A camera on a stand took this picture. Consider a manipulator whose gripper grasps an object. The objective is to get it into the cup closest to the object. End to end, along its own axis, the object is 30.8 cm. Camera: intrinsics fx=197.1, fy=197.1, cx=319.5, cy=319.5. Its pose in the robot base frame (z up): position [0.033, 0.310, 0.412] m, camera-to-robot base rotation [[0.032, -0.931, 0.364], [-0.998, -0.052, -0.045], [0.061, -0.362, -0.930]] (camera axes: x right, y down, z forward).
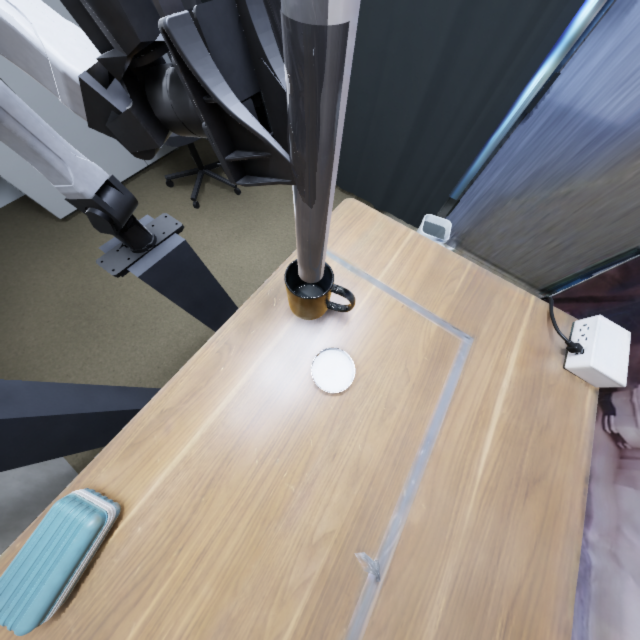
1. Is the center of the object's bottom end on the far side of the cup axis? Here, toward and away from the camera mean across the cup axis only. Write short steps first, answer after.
Bottom at (311, 272), cup at (309, 276)
Gap along the axis ≈ 2.8 mm
Pushed straight in, it lands at (311, 273)
Its miss has a component of 2.9 px away from the camera
Scale that way ≈ 0.46 px/mm
Offset = 2.9 / 0.46 = 6.3 mm
Answer: yes
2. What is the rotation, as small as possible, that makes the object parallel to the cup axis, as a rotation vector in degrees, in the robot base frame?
[0, 0, 0]
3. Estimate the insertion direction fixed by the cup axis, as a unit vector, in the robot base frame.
[0.00, 0.00, -1.00]
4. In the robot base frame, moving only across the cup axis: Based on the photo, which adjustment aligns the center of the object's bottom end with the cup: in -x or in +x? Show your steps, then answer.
Move right ≈ -2.8 mm, along [0.03, -1.00, 0.00]
Move away from the camera ≈ -6.2 mm, along [1.00, 0.03, 0.00]
x: -2.8 × 0.03 + -6.2 × 1.0 = -6.3 mm
Answer: -x
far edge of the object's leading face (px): (311, 262)
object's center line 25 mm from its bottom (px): (311, 264)
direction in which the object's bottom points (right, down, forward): [-0.06, 0.36, 0.93]
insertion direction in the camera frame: [-0.06, 0.36, 0.93]
